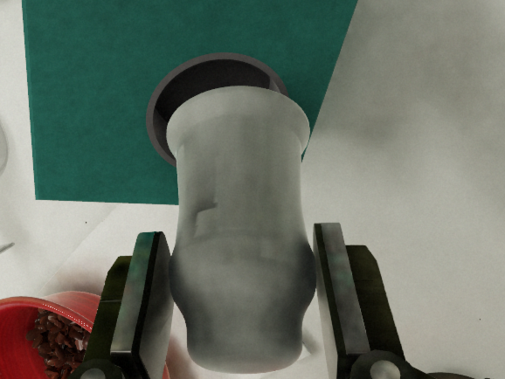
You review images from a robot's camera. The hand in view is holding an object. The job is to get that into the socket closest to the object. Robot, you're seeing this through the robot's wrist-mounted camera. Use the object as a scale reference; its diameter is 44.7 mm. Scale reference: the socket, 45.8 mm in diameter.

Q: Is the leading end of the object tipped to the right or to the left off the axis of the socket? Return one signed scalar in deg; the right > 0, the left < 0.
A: 11
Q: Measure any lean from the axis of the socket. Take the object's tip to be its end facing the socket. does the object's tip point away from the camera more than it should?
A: no
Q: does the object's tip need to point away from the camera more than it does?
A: yes
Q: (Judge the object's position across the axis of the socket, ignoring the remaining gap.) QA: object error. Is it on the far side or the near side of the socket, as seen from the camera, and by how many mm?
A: Near side, 4.4 mm
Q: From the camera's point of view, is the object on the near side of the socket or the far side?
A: The near side.
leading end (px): x=237, y=133
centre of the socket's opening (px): x=219, y=119
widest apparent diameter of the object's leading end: 143 px
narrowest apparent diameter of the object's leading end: 88 px
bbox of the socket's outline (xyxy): [152, 59, 283, 171]
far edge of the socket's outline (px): x=232, y=168
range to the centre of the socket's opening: 17.7 cm
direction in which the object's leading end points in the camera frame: [0.00, -0.84, 0.54]
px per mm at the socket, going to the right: 2.9
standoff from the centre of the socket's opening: 16.6 mm
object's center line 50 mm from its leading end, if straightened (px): x=271, y=251
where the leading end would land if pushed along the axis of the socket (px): x=229, y=105
